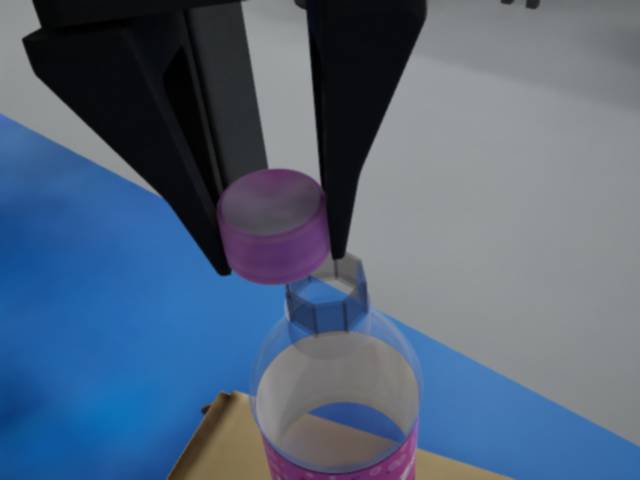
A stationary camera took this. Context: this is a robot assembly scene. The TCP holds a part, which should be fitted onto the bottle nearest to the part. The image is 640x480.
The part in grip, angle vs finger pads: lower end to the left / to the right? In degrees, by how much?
Left, 2°

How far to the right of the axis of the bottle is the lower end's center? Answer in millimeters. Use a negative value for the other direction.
-11.8

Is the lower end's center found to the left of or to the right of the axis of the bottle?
Left

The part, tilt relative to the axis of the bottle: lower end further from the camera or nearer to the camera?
Further

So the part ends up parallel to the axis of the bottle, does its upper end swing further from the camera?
Yes

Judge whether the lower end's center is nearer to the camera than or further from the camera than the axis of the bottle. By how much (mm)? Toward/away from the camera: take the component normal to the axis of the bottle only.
Further, 6.0 mm
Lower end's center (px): (278, 245)
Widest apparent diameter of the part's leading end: 107 px
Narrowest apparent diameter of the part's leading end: 75 px
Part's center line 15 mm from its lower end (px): (271, 206)
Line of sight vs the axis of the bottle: 44°
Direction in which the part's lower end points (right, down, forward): [0.07, 0.71, 0.70]
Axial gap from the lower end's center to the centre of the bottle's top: 8.6 mm
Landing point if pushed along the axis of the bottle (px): (281, 266)
